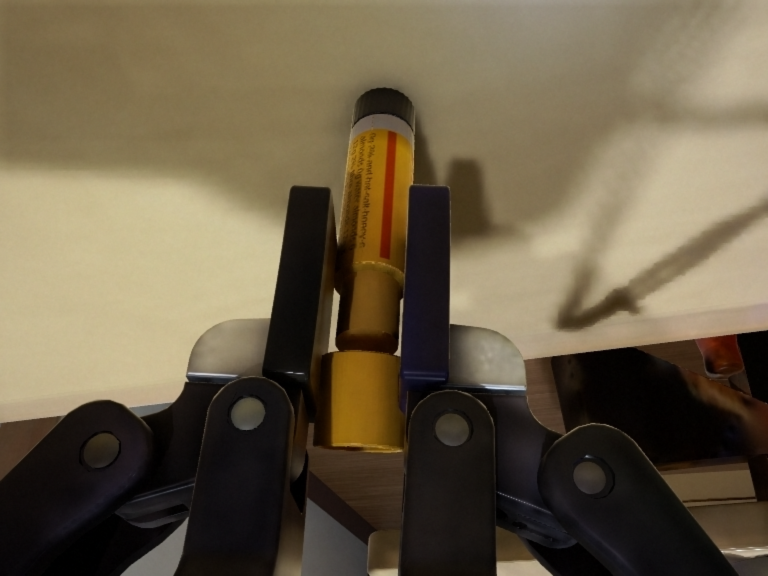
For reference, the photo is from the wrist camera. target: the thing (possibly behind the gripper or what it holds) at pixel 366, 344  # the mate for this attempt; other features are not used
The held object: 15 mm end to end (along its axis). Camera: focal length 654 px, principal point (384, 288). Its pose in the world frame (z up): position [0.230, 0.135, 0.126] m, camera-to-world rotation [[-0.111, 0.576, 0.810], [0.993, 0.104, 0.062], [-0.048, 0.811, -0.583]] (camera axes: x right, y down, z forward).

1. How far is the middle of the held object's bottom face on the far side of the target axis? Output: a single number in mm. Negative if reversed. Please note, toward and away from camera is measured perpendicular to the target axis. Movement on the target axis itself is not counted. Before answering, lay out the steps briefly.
Leading end at (363, 358), target at (366, 344)
Gap along the axis ≈ 4.9 mm
Pushed straight on, it lands at (365, 334)
Its miss has a component of 9.9 px nearer to the camera
Scale that way ≈ 2.88 px/mm
Offset = 9.9 / 2.88 = 3.4 mm
Final answer: -3.4
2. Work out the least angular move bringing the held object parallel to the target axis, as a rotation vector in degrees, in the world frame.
[2, -19, 0]
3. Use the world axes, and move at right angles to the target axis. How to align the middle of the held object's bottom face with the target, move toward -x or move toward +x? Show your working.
Move to the right ≈ 0.4 mm, along [-0.05, 1.00, 0.00]
Move further from the camera ≈ 3.5 mm, along [1.00, 0.05, 0.00]
x: 0.4 × -0.05 + 3.5 × 1.0 = 3.5 mm
Final answer: +x
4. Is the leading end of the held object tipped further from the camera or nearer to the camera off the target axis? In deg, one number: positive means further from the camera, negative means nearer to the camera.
-19
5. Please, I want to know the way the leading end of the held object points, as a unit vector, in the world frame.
[-0.32, -0.04, -0.95]
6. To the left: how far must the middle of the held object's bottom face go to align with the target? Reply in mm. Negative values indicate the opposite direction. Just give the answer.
-0.4
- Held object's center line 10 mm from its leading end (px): (360, 417)
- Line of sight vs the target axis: 59 degrees
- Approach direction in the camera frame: [0.05, -0.81, 0.58]
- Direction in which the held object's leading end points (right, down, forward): [0.04, -0.96, 0.29]
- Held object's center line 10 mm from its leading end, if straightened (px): (359, 411)
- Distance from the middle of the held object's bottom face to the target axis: 3.5 mm
